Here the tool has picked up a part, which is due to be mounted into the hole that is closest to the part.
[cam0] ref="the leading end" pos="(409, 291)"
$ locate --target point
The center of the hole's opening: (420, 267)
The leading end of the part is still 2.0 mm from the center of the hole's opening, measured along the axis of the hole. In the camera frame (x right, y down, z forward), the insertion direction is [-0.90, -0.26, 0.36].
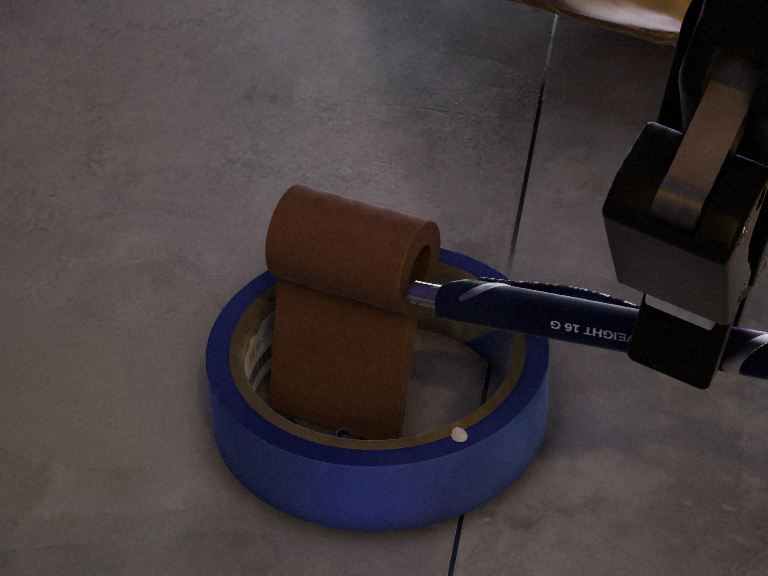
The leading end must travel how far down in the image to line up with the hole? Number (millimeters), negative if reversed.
-6.8
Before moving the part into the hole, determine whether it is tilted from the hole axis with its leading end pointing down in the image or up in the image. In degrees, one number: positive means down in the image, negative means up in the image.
5
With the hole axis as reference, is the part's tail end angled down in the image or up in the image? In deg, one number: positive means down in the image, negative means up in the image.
-5
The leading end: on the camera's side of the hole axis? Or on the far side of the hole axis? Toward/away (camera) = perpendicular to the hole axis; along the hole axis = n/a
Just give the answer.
Camera's side
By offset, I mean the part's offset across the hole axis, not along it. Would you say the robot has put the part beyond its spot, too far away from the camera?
No
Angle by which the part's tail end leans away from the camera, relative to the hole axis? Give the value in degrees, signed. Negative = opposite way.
-6
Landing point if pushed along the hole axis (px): (403, 289)
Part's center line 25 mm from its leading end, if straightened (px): (496, 316)
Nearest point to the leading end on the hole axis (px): (426, 269)
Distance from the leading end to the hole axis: 10.5 mm
